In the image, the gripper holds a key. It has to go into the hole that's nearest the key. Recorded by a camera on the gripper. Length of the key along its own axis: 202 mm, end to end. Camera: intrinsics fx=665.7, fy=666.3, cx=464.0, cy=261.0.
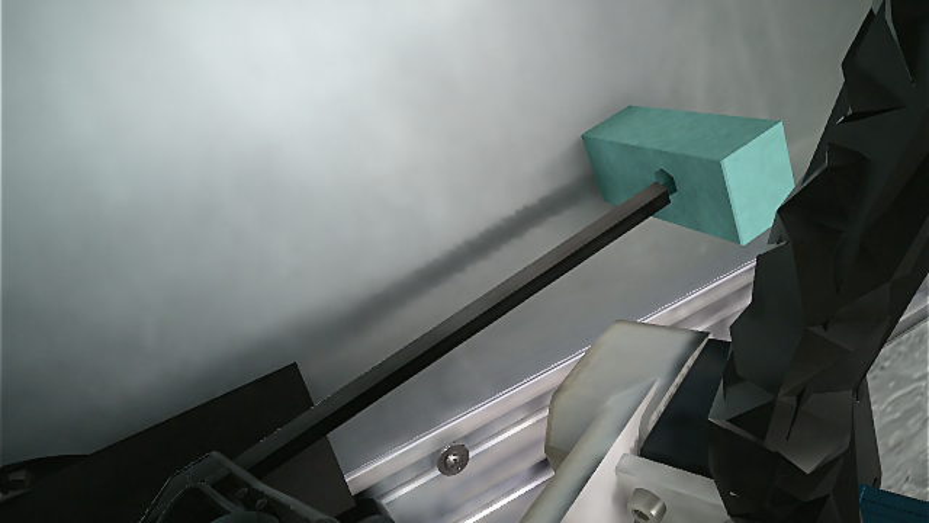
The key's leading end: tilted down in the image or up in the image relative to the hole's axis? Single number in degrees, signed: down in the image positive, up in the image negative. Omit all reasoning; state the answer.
0
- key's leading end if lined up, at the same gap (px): [654, 189]

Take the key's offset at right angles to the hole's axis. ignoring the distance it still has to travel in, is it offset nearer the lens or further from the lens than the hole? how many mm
nearer the lens, 1.7 mm
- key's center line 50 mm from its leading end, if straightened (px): [528, 280]
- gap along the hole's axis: 4.8 mm
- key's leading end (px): [660, 193]
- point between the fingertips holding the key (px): [209, 487]

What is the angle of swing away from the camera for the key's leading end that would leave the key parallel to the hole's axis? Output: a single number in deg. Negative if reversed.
0
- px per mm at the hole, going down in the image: 3.3
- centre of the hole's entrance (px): [665, 182]
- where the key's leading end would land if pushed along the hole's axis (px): [672, 186]
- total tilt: 1°
